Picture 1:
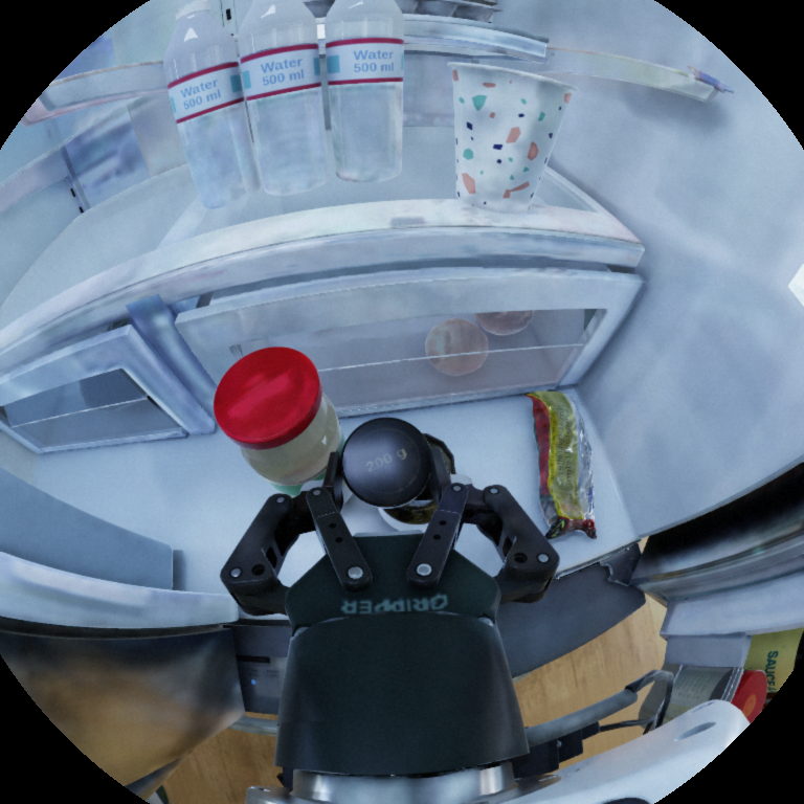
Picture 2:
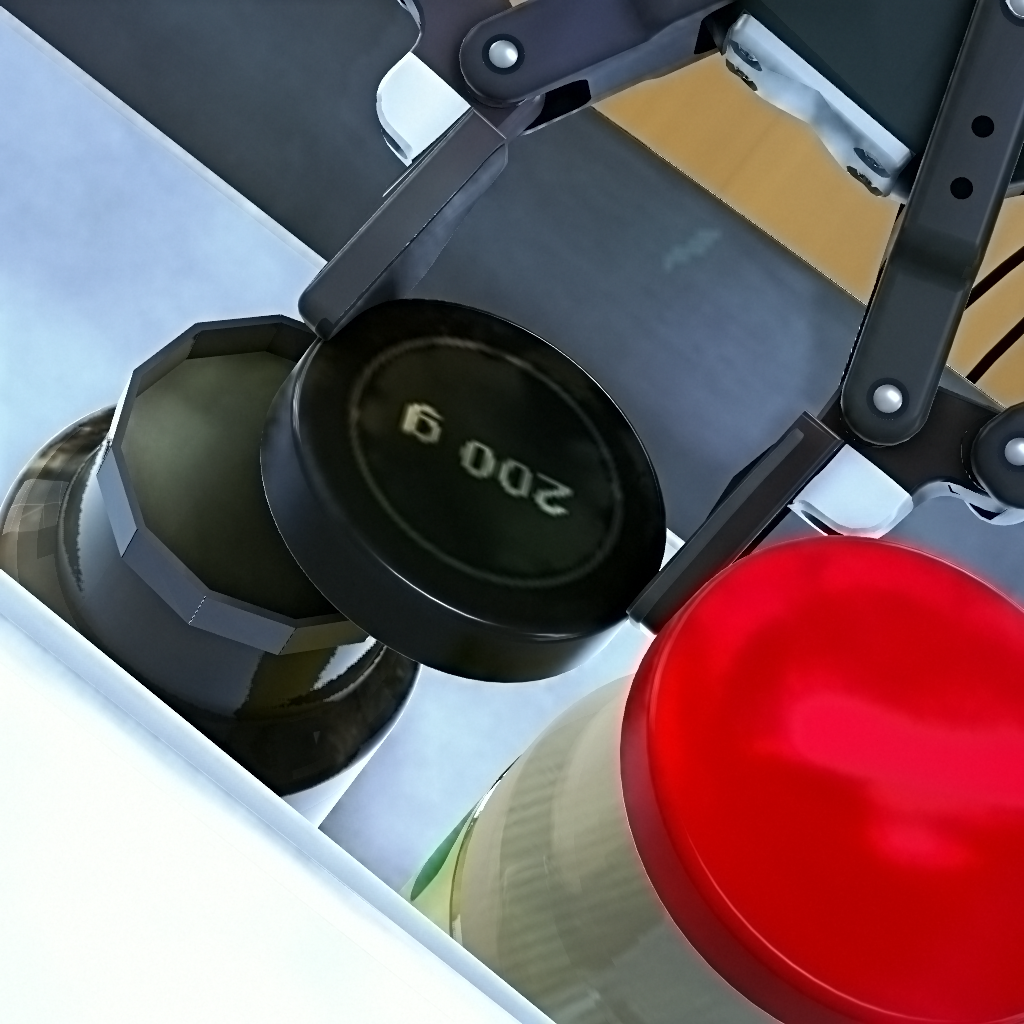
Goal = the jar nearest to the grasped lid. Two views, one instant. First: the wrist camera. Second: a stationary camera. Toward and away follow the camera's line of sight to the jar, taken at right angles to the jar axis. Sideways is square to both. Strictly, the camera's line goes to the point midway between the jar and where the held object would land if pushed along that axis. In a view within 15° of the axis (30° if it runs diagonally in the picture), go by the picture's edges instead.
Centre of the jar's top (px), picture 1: [419, 465]
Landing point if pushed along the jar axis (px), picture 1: [387, 471]
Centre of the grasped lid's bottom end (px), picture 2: [450, 508]
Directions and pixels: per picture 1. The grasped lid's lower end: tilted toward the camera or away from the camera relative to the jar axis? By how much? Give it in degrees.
9.9° away
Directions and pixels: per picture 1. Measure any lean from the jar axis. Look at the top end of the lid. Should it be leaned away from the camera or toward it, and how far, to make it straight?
Away from the camera, 9.9 degrees
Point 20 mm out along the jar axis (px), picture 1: [420, 454]
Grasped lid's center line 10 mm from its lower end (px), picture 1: [386, 461]
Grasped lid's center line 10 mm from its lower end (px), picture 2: [481, 467]
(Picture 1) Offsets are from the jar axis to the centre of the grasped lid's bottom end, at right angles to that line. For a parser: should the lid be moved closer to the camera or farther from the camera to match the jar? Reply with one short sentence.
It should be moved farther from the camera.
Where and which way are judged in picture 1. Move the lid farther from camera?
Yes
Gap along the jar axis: 15.1 mm
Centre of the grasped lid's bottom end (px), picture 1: [386, 464]
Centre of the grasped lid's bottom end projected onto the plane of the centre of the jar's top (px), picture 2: [415, 557]
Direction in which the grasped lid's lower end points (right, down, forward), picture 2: [-0.45, 0.56, 0.69]
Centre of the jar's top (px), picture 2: [288, 467]
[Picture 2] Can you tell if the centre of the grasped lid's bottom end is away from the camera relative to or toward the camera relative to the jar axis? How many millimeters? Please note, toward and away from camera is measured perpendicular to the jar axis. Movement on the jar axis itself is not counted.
1.2 mm toward
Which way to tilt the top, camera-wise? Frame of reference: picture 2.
Toward the camera.
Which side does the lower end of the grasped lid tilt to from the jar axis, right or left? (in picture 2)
Left
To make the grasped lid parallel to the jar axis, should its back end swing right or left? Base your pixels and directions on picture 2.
Left
